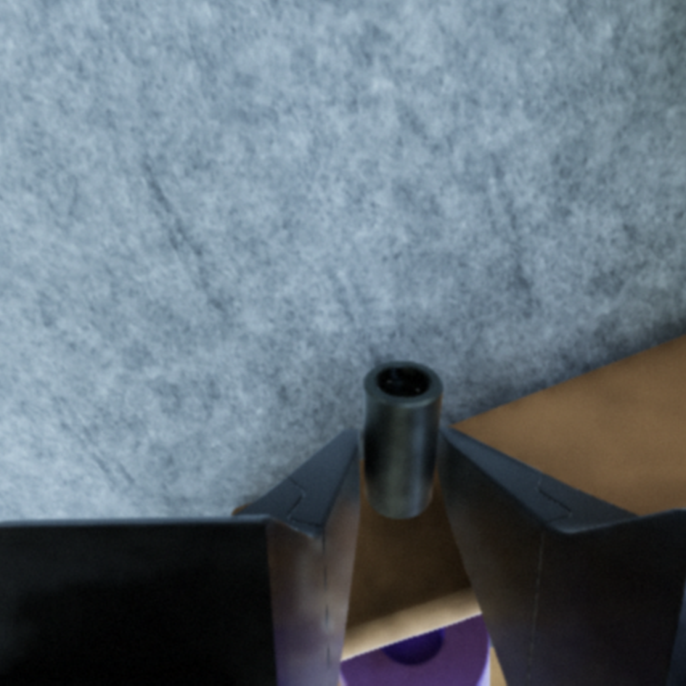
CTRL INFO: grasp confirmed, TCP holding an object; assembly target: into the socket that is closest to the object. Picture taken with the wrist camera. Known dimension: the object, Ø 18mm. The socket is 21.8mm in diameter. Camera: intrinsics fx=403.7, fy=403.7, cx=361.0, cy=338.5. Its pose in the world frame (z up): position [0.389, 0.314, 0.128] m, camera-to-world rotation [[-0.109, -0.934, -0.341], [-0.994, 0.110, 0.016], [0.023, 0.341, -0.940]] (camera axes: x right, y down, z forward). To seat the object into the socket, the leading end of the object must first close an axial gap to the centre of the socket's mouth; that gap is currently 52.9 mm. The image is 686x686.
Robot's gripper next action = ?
Swing the object's rear end 6 degrees to the left and 9 degrees away from the viewer, pivoting on its leading end. Then slide it straight in.
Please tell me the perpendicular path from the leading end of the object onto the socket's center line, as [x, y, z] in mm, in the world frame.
[0.0, 0.5, -0.3]
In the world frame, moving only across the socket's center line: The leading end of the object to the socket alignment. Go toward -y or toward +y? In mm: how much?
+y, 1 mm
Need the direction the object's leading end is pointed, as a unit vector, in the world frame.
[-0.98, 0.10, -0.15]
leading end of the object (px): [397, 491]
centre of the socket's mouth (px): [409, 626]
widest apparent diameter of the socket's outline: 72 px
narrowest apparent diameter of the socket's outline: 69 px
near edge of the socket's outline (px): [412, 665]
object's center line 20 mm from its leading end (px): [400, 434]
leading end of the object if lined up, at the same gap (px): [395, 490]
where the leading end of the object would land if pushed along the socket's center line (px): [411, 627]
